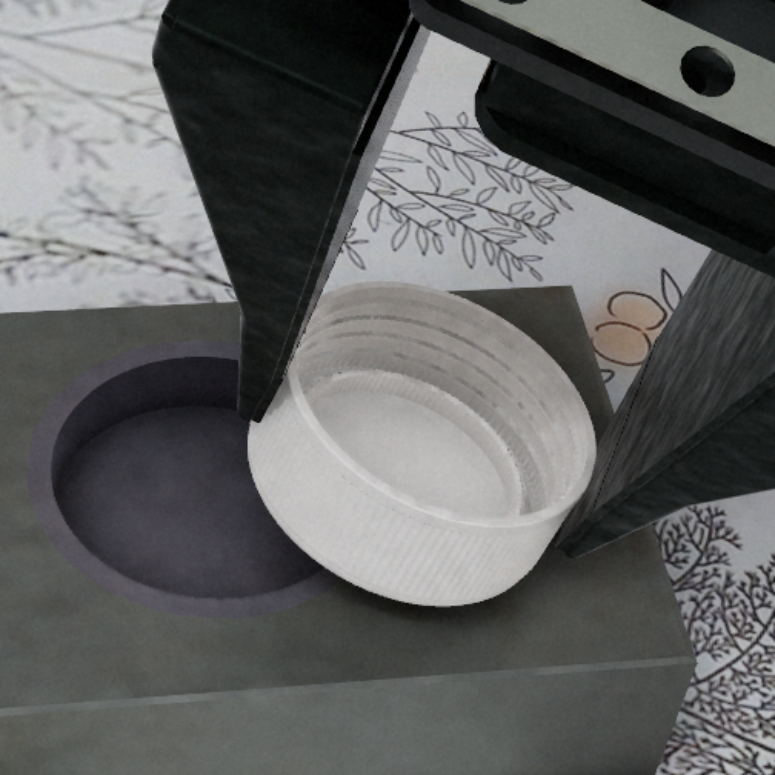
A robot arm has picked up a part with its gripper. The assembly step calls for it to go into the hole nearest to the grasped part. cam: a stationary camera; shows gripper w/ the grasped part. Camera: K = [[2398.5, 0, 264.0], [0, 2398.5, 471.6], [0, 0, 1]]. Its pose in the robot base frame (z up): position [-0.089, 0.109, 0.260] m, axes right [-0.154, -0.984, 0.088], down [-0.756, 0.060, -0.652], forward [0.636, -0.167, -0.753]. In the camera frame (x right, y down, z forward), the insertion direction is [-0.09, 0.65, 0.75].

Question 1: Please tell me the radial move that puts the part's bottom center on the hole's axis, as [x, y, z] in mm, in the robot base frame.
[10.6, 21.0, 0.0]

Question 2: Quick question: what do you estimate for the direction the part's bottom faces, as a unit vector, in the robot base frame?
[-0.02, 0.26, -0.97]

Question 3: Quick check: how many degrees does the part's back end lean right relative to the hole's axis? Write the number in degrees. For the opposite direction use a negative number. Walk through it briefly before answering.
Bottom at (392, 488)
10 mm back along its center line: (423, 434)
If it were straight, that would be at (403, 434)
The difference has a component of 19.7 px right
At about 8.21 px/mm, that's 19.7 / 8.21 = 2.4 mm
Its back end leans asin(2.4 / 10) = 14° that way, so its bottom points left
So: +14

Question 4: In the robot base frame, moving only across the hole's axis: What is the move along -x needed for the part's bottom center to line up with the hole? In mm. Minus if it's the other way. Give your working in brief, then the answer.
Move right ≈ -23.1 mm, along [-0.28, -0.96, 0.00]
Move farther from the camera ≈ 4.4 mm, along [0.96, -0.28, 0.00]
x: -23.1 × -0.28 + 4.4 × 0.96 = 10.7 mm
So: -10.7

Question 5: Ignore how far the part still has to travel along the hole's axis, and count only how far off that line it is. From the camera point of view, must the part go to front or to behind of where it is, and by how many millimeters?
To behind, 4.4 mm

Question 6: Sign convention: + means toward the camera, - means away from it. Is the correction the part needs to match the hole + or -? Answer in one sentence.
The correction is -.

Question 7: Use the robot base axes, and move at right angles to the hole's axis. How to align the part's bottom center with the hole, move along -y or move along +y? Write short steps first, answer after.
Move right ≈ -23.1 mm, along [-0.28, -0.96, 0.00]
Move farther from the camera ≈ 4.4 mm, along [0.96, -0.28, 0.00]
y: -23.1 × -0.96 + 4.4 × -0.28 = 20.9 mm
So: +y

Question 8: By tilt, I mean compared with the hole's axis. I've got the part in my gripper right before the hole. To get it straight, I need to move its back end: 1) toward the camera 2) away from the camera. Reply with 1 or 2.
1

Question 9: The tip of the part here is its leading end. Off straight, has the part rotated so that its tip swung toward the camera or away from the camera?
Toward the camera
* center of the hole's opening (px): (210, 472)
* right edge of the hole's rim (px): (368, 496)
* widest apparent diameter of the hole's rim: 319 px
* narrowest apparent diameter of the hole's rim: 240 px
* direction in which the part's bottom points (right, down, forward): [-0.33, 0.66, 0.67]
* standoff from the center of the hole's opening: 7.4 mm
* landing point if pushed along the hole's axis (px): (385, 525)
